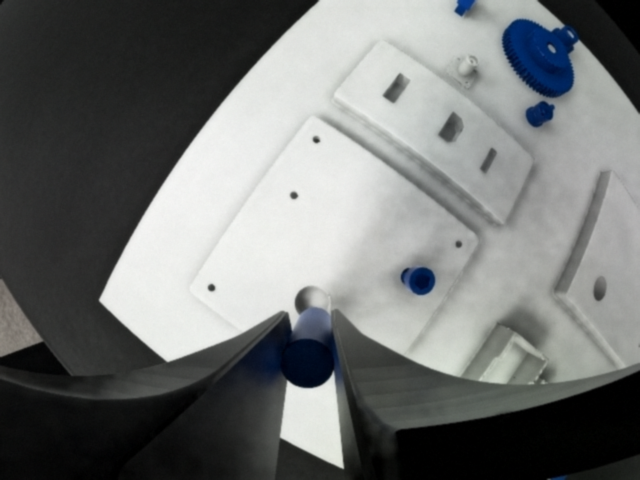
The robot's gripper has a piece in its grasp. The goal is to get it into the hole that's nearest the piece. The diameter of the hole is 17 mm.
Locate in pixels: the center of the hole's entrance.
[312, 303]
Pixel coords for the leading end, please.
[315, 324]
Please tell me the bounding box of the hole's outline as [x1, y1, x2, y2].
[295, 285, 330, 320]
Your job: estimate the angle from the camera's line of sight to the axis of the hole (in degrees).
11.4°
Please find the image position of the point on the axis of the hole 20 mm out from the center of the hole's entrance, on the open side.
[312, 312]
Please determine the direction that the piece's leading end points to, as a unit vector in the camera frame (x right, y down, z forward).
[0.03, 0.03, 1.00]
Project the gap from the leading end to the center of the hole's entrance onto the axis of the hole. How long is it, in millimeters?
Unclear from nearly end-on: roughly 0 to 17 mm. A side view would help.
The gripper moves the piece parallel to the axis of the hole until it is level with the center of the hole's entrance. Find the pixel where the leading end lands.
[315, 317]
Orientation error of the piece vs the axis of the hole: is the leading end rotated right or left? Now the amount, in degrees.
right, 3.4°
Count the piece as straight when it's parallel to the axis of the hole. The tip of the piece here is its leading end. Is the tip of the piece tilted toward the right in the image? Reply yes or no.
yes
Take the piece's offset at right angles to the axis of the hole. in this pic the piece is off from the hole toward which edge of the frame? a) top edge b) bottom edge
b
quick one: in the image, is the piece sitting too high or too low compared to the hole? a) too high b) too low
b
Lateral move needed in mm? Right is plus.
-1.1 mm
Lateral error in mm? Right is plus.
1.1 mm
